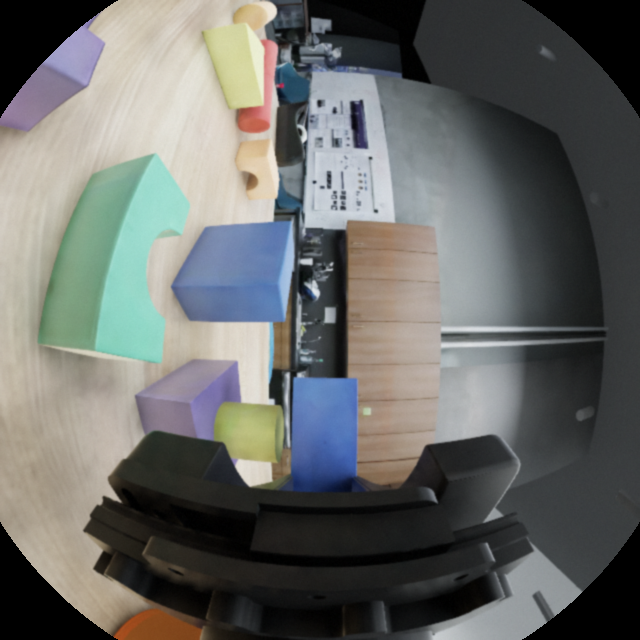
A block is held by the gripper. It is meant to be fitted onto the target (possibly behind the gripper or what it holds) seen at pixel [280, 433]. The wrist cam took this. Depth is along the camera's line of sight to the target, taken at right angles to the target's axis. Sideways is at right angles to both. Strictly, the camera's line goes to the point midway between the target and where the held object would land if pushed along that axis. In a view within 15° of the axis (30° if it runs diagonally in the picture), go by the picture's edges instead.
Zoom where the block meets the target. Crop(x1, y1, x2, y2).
crop(240, 360, 410, 530)
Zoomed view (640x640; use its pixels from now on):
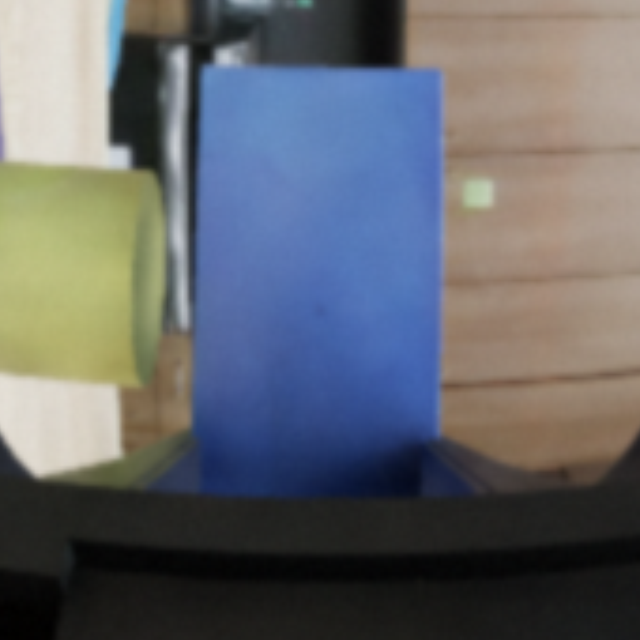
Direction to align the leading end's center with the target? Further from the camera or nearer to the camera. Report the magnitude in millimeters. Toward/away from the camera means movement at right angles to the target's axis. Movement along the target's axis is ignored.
Can't tell exactly from this view: probably between 25 mm nearer and 7 mm nearer. A closer look or another angle would help.
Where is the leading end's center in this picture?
[216, 284]
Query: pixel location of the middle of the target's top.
[150, 278]
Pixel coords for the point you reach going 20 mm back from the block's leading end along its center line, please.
[325, 287]
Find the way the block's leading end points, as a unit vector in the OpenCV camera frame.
[-1.00, -0.01, 0.02]
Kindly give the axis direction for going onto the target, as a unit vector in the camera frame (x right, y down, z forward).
[-1.00, -0.01, 0.01]
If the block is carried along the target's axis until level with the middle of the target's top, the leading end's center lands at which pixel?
[162, 282]
